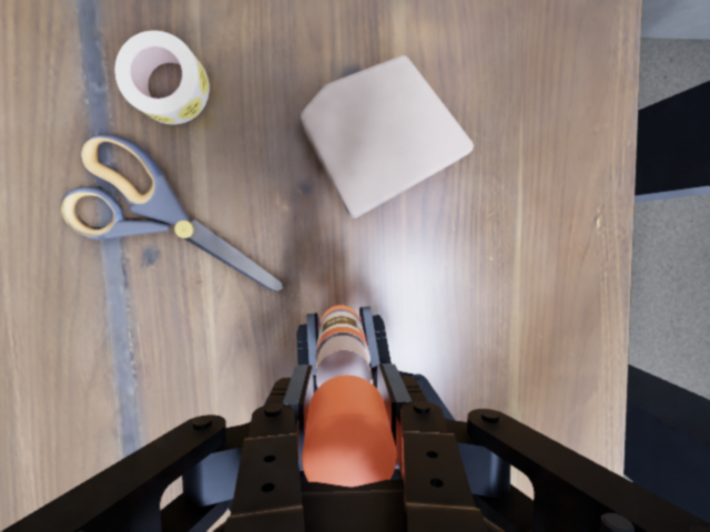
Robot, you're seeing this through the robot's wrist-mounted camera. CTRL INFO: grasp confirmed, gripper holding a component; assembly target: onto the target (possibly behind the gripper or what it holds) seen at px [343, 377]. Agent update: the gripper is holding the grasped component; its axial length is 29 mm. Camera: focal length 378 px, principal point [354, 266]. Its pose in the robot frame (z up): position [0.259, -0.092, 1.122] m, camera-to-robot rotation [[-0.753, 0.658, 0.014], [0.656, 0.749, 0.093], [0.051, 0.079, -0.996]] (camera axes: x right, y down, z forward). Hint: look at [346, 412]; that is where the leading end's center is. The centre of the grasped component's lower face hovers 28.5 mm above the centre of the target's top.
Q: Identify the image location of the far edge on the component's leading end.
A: [349, 448]
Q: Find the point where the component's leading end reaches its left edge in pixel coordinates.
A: [308, 415]
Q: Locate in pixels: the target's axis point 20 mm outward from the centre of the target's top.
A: [344, 397]
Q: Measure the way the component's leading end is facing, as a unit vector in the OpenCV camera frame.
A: [-0.05, -0.08, 1.00]
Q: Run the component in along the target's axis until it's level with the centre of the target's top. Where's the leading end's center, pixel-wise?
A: [344, 381]
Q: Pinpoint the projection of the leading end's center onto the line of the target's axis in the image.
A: [345, 407]
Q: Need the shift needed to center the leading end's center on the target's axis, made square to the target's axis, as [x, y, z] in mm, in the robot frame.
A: [-0.8, -1.6, 0.0]
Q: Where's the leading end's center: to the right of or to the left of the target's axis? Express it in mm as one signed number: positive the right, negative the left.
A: 0.4
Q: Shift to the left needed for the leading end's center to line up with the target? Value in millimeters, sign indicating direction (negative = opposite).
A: 0.4
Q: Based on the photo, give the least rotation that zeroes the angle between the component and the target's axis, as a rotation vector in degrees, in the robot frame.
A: [0, 0, 0]
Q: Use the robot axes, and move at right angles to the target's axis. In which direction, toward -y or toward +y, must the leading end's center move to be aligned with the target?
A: -y
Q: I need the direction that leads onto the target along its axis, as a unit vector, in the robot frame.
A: [0.00, 0.00, -1.00]
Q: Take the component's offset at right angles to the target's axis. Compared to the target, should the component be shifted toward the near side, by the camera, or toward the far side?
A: Toward the near side, 1.7 mm.
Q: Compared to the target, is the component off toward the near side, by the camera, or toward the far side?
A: Toward the far side, 1.7 mm.
